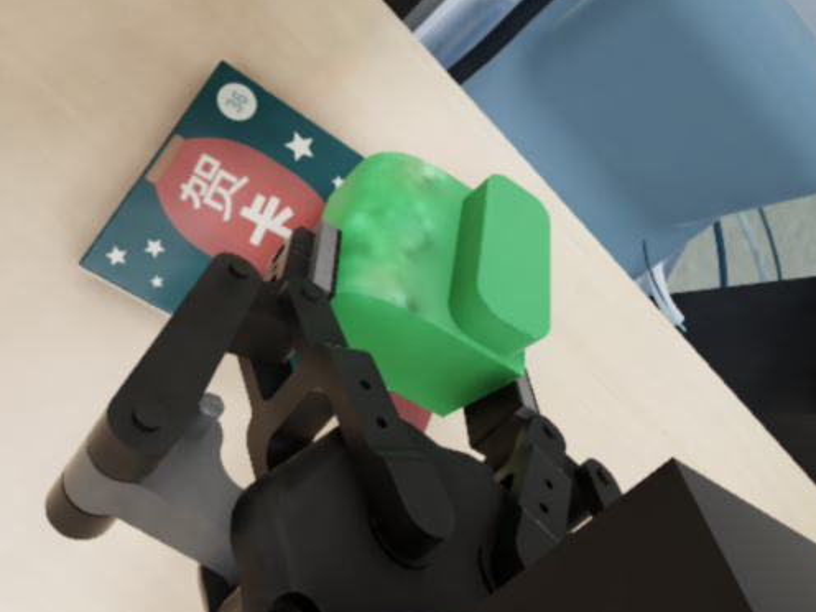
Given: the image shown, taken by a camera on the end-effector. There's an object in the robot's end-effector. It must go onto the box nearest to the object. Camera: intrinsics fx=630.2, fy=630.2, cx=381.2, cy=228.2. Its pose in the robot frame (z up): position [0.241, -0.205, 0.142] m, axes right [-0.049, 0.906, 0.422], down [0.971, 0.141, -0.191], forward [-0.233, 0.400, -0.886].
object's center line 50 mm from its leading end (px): (475, 226)
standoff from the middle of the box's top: 36.2 mm

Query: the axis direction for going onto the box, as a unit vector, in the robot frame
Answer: [0.00, 0.00, -1.00]
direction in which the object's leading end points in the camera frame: [-0.54, 0.52, 0.66]

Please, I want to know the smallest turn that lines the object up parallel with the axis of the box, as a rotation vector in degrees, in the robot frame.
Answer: [9, 22, 0]
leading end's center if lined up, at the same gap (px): (355, 238)

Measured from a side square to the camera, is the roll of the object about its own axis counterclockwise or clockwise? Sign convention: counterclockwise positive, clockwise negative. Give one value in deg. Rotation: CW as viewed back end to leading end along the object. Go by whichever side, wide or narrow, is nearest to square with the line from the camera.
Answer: +28.8

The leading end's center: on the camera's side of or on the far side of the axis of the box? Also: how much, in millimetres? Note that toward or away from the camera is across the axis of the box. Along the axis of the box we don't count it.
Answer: far side, 2.6 mm

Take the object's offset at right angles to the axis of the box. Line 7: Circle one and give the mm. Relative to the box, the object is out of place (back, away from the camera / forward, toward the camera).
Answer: Back, away from the camera, 2.6 mm
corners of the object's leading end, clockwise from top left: (329, 195), (461, 277), (443, 419), (278, 332)

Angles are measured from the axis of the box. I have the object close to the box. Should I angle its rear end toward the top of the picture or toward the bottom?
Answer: Bottom

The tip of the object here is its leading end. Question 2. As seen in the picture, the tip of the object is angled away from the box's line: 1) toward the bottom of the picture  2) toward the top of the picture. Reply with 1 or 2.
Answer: 1

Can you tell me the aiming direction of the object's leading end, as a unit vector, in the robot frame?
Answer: [0.38, -0.16, -0.91]
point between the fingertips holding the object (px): (403, 302)
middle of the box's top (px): (320, 254)

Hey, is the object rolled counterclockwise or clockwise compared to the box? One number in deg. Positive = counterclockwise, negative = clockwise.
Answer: +1.4

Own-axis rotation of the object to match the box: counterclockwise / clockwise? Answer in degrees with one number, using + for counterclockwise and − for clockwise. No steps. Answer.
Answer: -1.4
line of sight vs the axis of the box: 21.6°
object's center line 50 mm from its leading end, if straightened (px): (459, 284)

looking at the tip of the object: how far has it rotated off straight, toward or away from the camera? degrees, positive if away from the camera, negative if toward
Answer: -17.7°
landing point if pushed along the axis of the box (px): (344, 308)
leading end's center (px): (383, 300)
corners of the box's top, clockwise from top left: (220, 56), (501, 247), (419, 449), (76, 264)
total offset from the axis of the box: 23.6 mm
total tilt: 24.0°
